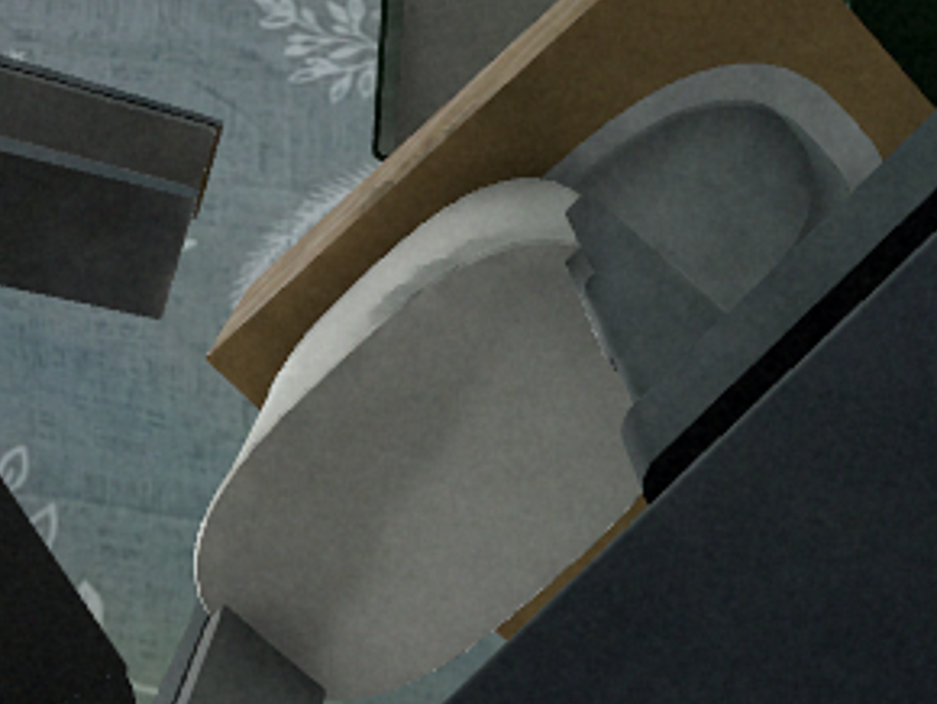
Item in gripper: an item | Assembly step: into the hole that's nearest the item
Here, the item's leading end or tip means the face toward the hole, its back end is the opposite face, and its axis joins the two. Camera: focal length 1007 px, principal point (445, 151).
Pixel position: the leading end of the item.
(447, 358)
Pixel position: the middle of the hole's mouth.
(640, 297)
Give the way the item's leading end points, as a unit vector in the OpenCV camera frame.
[0.03, -0.15, 0.99]
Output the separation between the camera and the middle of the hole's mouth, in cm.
17.3 cm
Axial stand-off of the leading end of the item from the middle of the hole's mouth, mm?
5 mm
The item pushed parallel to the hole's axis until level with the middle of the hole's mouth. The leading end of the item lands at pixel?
(448, 346)
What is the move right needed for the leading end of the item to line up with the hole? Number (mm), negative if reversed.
33
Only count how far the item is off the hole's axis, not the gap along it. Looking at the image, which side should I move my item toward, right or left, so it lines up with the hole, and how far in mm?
Right, 33 mm
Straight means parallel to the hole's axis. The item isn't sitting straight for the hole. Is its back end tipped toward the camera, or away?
Toward
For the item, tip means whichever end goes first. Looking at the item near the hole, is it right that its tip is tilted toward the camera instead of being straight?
No
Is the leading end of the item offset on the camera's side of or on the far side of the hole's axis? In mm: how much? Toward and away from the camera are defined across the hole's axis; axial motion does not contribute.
far side, 5 mm
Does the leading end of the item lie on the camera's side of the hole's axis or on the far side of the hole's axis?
far side
